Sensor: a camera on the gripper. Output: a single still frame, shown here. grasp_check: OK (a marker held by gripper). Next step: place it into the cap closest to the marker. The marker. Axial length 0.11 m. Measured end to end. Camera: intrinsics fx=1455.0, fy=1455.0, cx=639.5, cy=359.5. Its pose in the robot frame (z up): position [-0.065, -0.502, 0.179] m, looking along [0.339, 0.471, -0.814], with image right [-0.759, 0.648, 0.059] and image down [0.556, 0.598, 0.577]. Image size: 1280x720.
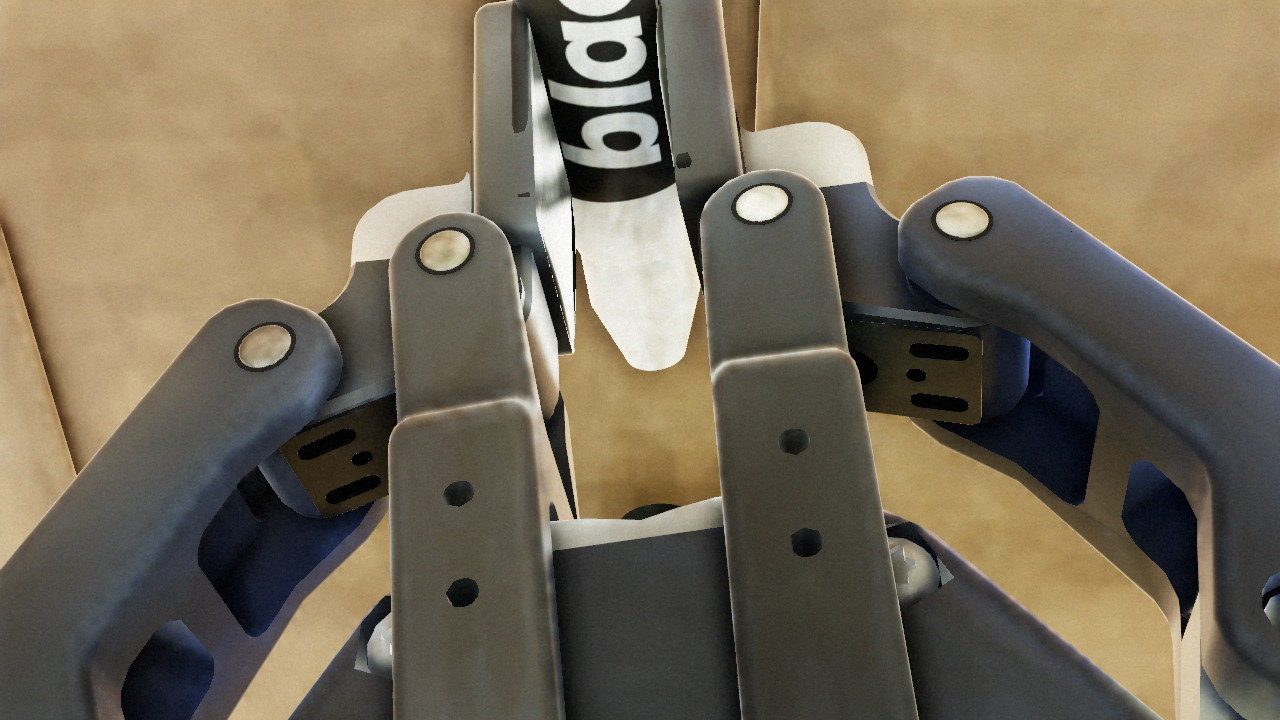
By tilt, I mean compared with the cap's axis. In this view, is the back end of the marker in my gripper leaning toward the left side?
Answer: Yes

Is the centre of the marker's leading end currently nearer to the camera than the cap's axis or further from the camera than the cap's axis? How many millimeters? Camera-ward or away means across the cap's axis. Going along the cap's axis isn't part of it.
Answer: 2.6 mm nearer

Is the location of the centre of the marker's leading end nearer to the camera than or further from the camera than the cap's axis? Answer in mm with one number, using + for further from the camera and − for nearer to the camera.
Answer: -2.6

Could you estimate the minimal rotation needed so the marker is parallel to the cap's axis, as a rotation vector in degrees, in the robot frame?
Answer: [1, -1, -10]

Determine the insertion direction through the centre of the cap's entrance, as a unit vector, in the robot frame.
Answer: [0.68, 0.74, 0.00]

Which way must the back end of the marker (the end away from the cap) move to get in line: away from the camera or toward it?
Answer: Away from the camera

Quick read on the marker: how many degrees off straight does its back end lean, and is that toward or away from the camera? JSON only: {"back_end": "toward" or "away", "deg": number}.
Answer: {"back_end": "toward", "deg": 2.2}

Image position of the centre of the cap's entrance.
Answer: (663, 537)

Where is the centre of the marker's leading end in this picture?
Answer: (655, 352)

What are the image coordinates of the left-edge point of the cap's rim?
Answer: (614, 534)

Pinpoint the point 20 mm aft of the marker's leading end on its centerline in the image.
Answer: (633, 224)

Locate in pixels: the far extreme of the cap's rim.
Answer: (665, 504)

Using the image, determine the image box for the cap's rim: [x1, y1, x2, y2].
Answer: [614, 505, 713, 571]

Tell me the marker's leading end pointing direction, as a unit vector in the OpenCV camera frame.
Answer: [0.15, 0.79, 0.59]

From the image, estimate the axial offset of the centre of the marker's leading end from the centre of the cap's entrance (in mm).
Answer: 35.1

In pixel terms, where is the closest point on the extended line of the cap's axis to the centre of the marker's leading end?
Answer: (675, 342)
